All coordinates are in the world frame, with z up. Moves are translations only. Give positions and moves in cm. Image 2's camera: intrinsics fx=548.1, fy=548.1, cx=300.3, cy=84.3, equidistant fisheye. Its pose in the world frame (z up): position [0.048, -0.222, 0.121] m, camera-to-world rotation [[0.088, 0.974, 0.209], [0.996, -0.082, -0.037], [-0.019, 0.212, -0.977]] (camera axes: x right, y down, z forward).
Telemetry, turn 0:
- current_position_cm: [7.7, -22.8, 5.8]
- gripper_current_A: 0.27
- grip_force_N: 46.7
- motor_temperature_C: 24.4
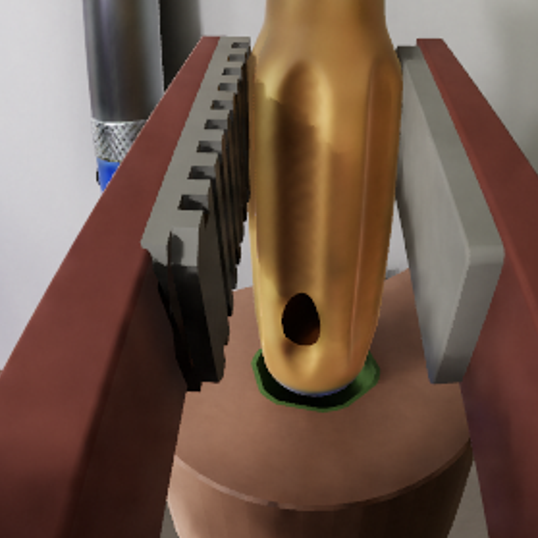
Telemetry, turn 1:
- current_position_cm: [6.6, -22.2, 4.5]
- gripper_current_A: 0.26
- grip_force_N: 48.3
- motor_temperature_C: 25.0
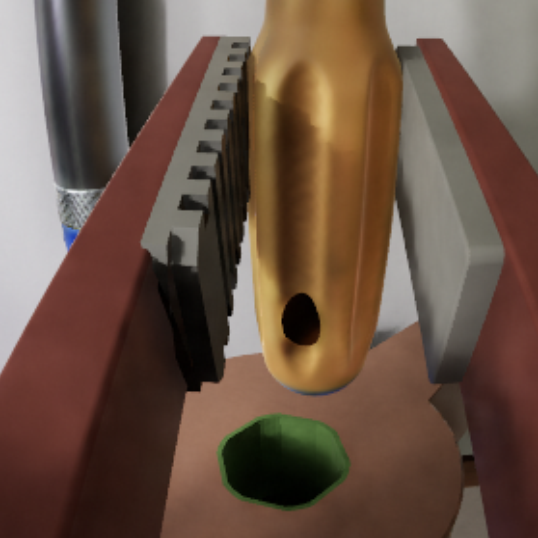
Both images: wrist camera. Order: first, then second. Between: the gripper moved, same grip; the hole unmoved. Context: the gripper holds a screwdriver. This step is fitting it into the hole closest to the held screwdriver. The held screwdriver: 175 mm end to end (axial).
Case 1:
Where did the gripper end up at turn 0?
[7.7, -22.8, 5.8]
